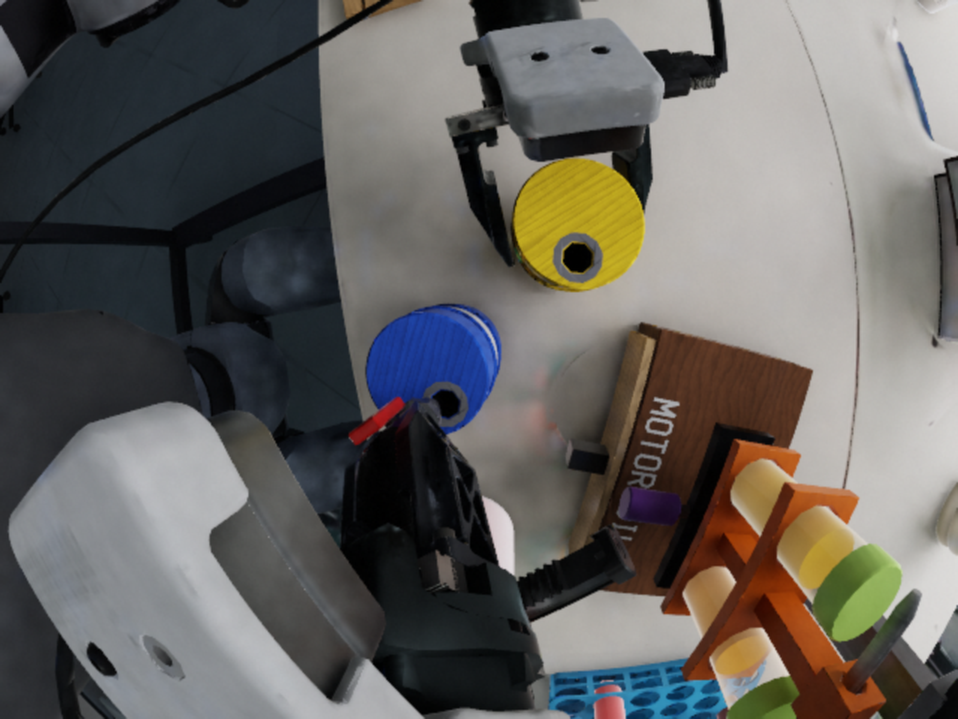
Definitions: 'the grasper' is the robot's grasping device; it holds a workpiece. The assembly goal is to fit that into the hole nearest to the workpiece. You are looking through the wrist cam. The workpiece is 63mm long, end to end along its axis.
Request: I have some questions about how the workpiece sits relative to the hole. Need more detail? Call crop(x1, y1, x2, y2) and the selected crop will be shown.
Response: crop(360, 330, 510, 480)
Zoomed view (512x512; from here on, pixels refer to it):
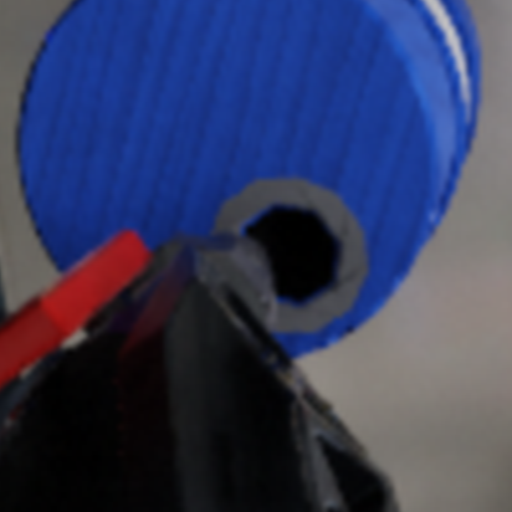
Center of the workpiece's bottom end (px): (237, 267)
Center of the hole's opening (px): (287, 256)
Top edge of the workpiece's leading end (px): (236, 231)
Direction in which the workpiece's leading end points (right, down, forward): [0.13, -0.17, 0.98]
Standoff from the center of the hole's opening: 1.0 mm
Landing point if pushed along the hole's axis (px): (238, 265)
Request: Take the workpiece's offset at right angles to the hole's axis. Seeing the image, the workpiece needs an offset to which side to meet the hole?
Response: The right
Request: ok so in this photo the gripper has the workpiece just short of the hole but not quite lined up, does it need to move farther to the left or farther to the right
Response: farther to the right
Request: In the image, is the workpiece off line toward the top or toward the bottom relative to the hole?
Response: Toward the bottom
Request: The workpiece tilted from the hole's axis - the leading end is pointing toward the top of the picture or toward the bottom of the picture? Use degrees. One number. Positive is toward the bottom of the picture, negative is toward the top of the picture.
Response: 0
